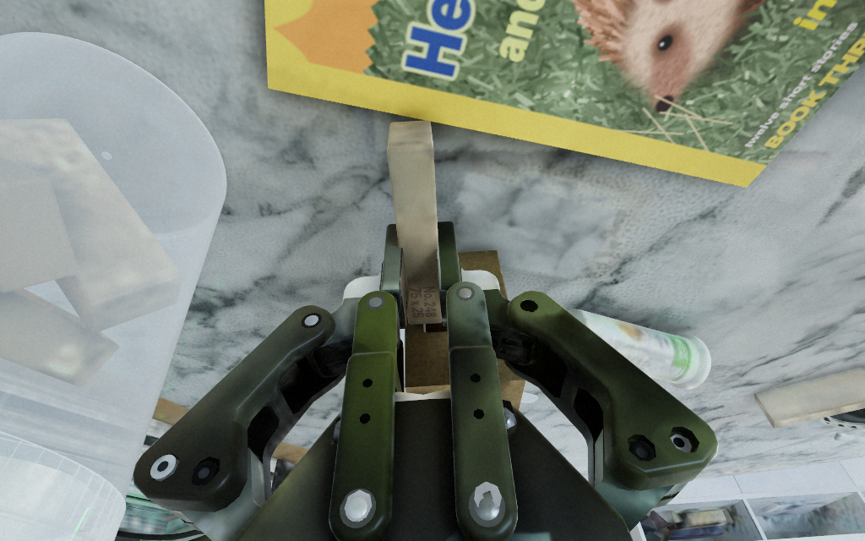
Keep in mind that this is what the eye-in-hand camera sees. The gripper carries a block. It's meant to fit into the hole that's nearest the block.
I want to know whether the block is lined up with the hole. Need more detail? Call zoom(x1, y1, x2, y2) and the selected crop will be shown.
zoom(280, 60, 590, 370)
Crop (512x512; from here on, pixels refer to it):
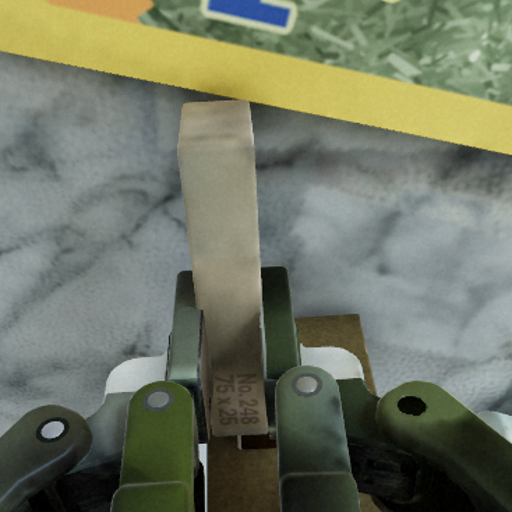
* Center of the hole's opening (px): [265, 407]
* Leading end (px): [239, 402]
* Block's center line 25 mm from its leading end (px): [232, 326]
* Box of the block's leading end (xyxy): [212, 369, 269, 439]
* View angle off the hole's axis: 39 deg
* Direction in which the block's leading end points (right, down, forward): [0.05, 0.78, 0.62]
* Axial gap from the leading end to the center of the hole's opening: 2.6 mm
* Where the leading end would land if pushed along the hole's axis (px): [240, 408]
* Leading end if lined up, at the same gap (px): [265, 401]

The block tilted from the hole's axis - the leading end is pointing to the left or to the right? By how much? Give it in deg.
0 deg

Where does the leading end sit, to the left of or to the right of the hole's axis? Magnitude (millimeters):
6.9 mm left

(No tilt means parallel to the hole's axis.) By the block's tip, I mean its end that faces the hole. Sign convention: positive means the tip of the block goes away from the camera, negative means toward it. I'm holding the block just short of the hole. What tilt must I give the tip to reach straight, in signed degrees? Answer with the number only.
8

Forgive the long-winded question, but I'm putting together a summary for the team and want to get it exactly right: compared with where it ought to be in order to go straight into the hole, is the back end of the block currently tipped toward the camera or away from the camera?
Away
